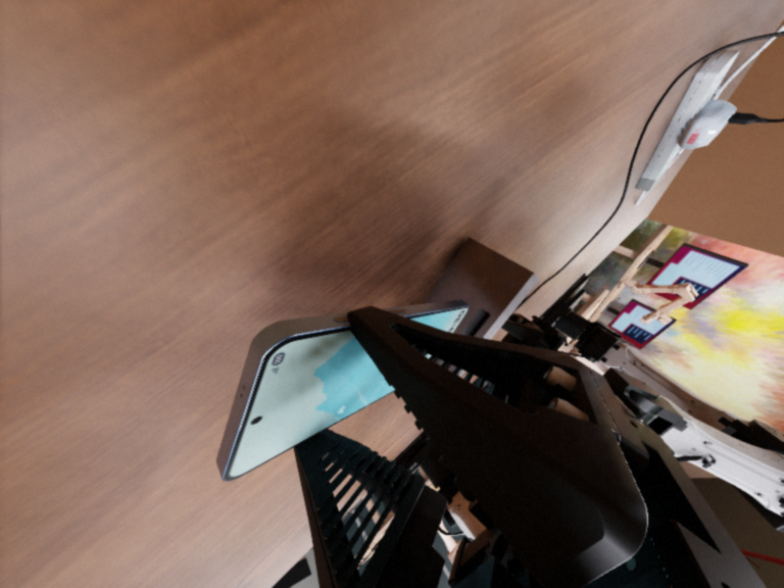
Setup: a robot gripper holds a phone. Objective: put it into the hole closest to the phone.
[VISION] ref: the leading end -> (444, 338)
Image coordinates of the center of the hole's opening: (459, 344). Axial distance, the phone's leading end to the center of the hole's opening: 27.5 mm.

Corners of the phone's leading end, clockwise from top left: (462, 303), (470, 308), (427, 371), (421, 364)
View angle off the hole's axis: 23°
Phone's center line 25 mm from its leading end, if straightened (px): (428, 337)
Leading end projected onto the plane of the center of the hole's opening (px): (458, 339)
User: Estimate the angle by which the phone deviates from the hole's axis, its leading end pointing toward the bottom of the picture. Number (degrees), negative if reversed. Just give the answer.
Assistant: -11
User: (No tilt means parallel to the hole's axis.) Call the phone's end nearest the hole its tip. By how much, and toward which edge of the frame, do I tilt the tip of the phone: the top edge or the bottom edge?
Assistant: 11° toward the bottom edge
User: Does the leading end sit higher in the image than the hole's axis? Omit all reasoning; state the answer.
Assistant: Yes
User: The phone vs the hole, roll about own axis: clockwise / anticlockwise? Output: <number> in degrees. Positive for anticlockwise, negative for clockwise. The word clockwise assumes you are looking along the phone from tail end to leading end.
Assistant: 0
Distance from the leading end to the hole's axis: 4.8 mm
